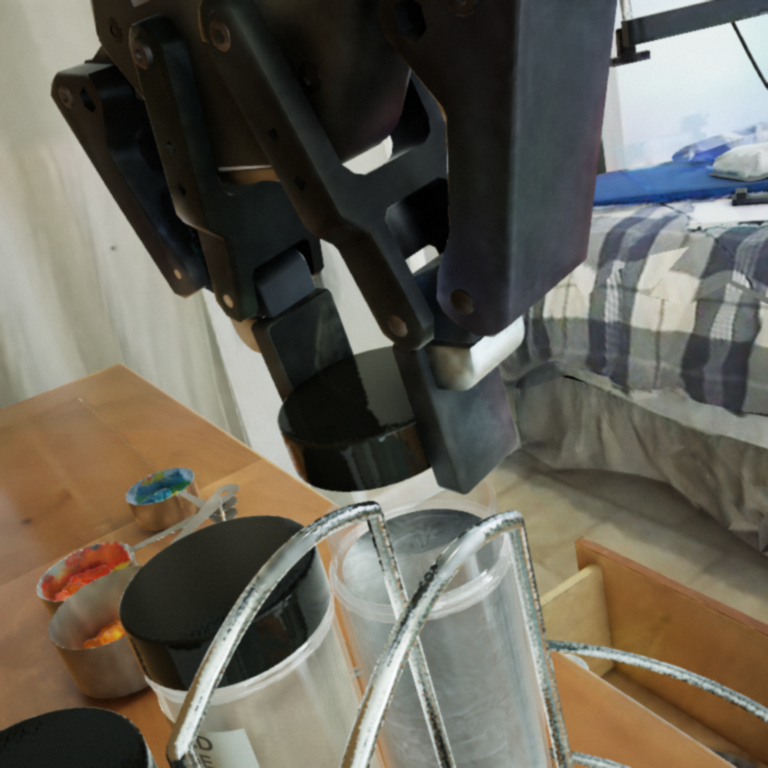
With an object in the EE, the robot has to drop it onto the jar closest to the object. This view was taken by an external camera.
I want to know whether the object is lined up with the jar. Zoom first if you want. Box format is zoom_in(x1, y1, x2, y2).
zoom_in(220, 380, 540, 700)
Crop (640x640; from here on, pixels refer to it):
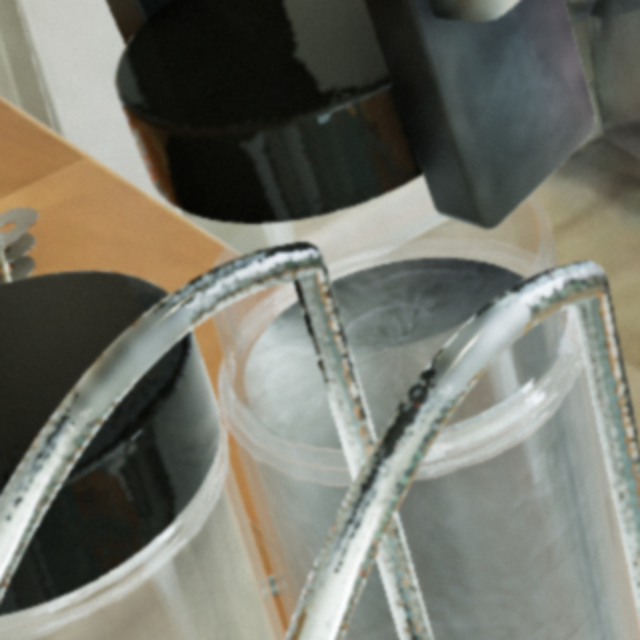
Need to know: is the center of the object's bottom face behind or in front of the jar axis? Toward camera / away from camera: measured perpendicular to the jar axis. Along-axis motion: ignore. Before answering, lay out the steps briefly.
Leading end at [323, 109], jar at [376, 252]
Gap along the axis ≈ 12.6 mm
Pushed straight on, it lands at [346, 199]
Its miss has a component of 59.1 px away from the viewer
Scale that way ≈ 4.26 px/mm
Offset = 59.1 / 4.26 = 13.9 mm
So: behind
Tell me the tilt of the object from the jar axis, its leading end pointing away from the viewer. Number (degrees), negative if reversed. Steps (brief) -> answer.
If it were straight, the object would be seen about 65° from end-on
It's seen about 60° from end-on
Its rear end leans 65 - 60 = 5° toward the viewer, so its leading end points away from the viewer
So: +5
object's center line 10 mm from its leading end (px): [299, 38]
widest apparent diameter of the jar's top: 352 px
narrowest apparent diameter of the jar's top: 184 px
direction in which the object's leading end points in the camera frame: [0.28, 0.85, 0.45]
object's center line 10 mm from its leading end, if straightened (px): [304, 33]
